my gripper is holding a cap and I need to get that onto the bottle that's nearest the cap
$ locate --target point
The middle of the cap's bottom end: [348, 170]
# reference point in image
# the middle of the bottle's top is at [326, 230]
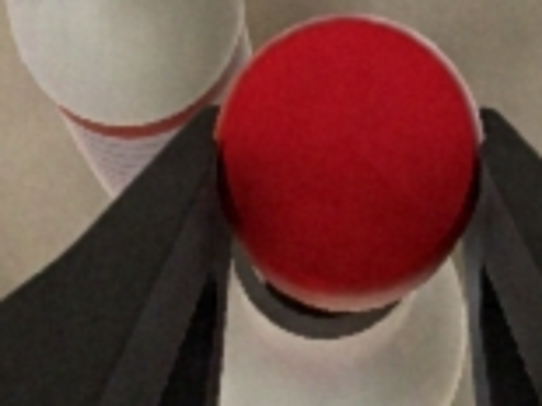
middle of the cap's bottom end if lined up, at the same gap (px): [324, 195]

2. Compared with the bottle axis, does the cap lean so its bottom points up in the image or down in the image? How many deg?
7 degrees up

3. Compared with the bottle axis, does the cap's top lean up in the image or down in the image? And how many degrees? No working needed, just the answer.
7 degrees down

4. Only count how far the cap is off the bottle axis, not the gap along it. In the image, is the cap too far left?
No

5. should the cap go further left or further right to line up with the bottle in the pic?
further left
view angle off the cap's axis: 9 degrees

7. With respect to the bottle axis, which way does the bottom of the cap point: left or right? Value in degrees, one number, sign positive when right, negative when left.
0
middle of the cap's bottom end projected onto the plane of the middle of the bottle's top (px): [347, 207]

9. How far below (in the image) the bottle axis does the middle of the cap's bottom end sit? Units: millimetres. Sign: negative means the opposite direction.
-2
